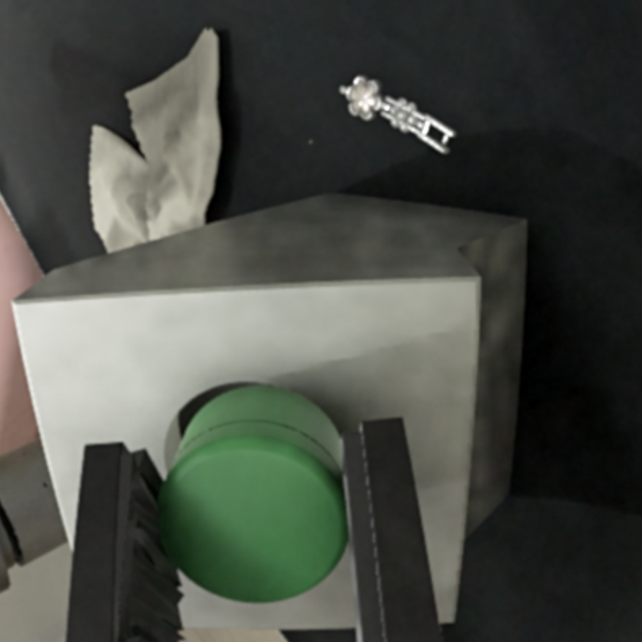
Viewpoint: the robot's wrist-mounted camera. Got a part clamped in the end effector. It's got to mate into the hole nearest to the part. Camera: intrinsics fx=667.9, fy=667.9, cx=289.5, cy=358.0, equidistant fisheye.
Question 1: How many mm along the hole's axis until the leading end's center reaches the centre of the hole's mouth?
3.1 mm
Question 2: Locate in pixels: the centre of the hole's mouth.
(250, 461)
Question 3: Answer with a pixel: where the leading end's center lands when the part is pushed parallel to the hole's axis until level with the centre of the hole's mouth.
(263, 454)
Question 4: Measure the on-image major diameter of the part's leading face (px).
163
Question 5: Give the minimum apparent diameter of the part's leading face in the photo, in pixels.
146
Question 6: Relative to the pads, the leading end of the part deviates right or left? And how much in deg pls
1° right
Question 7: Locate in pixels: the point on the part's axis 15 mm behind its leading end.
(256, 499)
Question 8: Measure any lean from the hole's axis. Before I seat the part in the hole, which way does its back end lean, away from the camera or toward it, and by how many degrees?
Toward the camera, by 6 degrees.
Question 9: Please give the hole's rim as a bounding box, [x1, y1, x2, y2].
[164, 381, 338, 531]
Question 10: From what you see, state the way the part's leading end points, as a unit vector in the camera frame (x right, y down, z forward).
[0.03, -0.28, 0.96]
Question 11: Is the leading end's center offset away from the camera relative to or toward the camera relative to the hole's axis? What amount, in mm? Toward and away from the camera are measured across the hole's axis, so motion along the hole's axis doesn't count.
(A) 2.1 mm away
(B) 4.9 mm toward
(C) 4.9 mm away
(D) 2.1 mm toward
D
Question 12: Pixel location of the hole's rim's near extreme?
(262, 382)
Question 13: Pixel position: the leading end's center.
(262, 462)
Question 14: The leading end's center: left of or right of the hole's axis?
Right
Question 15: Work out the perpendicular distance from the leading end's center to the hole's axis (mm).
3.2
